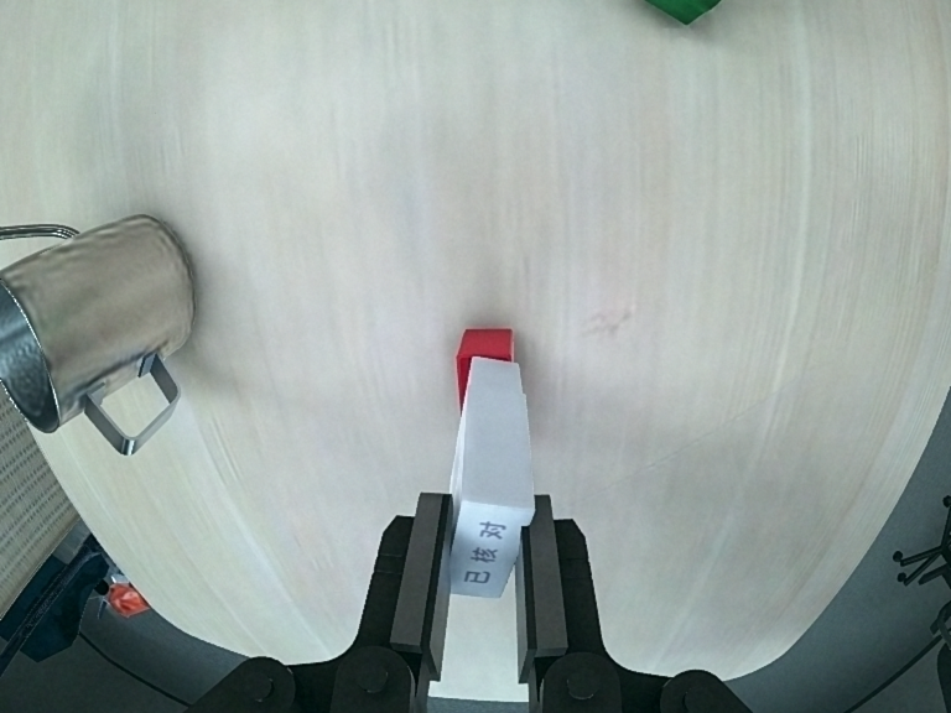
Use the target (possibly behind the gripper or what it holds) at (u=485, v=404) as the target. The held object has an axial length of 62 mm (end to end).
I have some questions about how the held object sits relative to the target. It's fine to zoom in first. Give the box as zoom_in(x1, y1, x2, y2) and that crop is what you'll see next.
zoom_in(320, 270, 640, 590)
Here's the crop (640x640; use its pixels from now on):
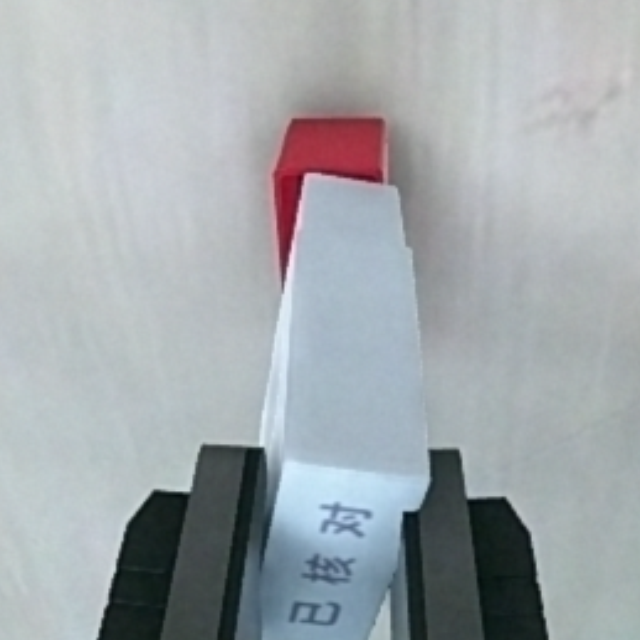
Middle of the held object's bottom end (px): (333, 271)
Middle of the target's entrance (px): (332, 268)
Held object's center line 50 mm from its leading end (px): (328, 495)
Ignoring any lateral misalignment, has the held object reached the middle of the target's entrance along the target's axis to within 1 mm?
Yes
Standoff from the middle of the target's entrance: 0.9 mm
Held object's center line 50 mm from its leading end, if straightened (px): (300, 495)
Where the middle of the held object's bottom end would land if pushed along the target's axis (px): (333, 268)
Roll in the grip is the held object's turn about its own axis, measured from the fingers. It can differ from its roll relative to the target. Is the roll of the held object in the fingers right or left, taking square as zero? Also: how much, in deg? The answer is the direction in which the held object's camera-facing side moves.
Right, 10 degrees
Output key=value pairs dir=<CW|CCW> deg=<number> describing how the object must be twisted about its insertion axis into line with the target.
dir=CCW deg=12
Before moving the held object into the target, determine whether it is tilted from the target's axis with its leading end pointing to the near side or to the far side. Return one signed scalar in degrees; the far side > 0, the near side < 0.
1
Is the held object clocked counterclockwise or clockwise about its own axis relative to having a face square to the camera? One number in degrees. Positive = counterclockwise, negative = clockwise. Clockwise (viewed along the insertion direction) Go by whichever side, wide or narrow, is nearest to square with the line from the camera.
-9
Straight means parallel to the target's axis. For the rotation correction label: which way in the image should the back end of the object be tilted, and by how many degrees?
Left, 4°
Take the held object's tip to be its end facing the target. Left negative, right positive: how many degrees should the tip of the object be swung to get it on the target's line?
4°
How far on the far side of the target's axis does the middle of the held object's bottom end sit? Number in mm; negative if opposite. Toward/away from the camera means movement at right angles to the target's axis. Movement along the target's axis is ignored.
-0.1
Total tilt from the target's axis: 4 degrees
